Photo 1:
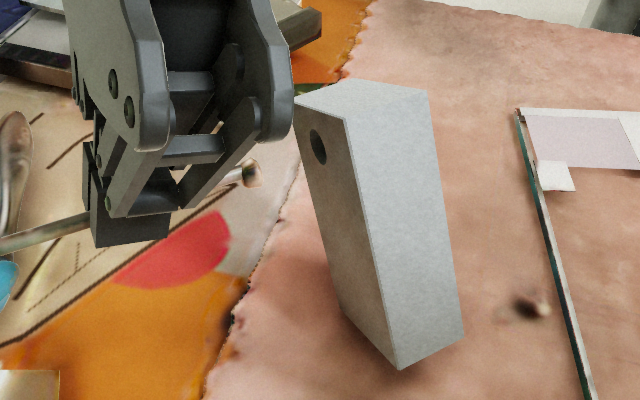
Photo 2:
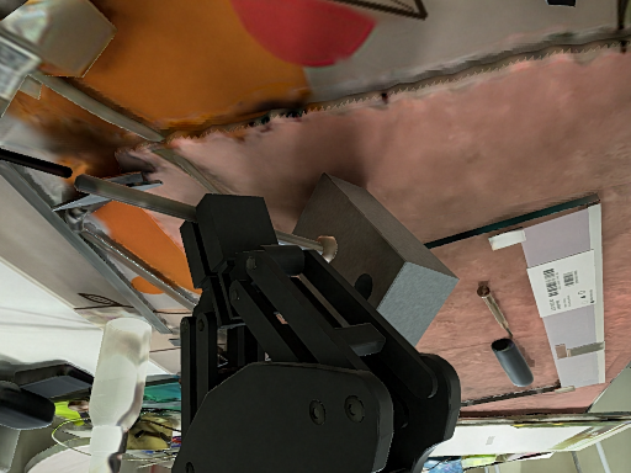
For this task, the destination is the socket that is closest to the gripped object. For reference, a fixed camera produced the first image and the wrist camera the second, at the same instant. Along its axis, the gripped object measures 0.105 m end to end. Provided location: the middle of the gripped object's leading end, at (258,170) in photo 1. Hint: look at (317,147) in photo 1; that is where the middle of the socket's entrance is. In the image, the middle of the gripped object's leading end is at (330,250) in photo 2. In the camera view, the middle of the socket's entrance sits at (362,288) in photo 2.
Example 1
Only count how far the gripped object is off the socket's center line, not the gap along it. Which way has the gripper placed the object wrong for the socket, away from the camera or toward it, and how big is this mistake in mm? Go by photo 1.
Away from the camera, 9 mm.
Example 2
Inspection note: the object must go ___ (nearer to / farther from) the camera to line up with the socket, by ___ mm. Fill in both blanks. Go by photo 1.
Nearer to, 9 mm
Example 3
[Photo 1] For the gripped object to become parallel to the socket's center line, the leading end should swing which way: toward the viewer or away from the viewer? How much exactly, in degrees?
Toward, 1 degree
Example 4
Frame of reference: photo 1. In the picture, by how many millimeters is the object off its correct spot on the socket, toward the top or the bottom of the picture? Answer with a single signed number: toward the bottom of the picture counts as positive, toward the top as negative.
+1 mm
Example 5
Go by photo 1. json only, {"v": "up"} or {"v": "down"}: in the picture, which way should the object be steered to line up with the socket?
{"v": "up"}
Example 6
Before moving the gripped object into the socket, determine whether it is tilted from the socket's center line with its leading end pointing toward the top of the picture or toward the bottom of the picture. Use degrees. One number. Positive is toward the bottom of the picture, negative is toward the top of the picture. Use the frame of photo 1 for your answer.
2
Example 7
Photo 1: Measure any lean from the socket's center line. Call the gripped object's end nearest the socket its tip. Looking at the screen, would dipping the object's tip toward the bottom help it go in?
No
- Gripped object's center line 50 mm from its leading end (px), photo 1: (80,227)
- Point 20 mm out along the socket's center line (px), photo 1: (252,170)
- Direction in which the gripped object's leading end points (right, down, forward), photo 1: [0.90, -0.31, 0.32]
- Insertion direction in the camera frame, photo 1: [0.89, -0.35, 0.29]
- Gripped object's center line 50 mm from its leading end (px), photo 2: (182,208)
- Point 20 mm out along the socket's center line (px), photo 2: (313,274)
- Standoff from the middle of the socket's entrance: 16 mm
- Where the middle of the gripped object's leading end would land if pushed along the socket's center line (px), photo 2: (370,263)
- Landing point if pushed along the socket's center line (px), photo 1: (309,152)
